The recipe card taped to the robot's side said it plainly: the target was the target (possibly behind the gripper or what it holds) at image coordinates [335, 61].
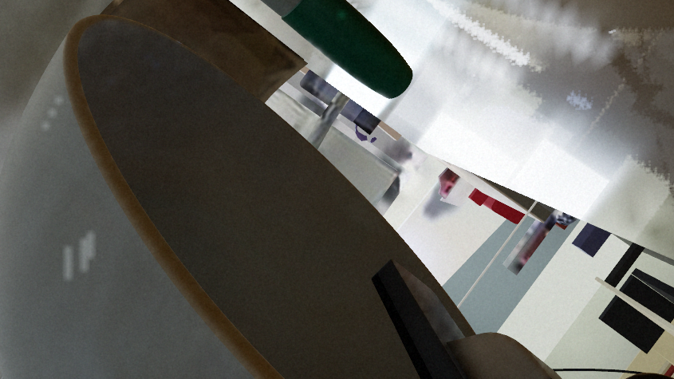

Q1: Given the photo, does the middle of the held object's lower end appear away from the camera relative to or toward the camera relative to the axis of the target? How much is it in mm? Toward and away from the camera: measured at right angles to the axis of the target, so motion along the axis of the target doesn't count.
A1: Hard to tell from this view: somewhere between 10.0 mm toward and 3.0 mm away. A closer look or another angle would help.
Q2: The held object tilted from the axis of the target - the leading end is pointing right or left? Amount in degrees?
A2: Right, 7°
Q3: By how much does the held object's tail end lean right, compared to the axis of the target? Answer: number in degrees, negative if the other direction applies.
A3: -7
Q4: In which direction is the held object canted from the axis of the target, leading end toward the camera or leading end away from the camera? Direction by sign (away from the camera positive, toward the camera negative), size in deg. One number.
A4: -1
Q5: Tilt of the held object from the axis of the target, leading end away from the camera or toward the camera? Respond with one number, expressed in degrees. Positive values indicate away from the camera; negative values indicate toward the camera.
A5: -1
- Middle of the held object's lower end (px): (310, 182)
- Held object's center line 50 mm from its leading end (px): (217, 280)
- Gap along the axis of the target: 41.5 mm
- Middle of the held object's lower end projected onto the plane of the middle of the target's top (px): (378, 90)
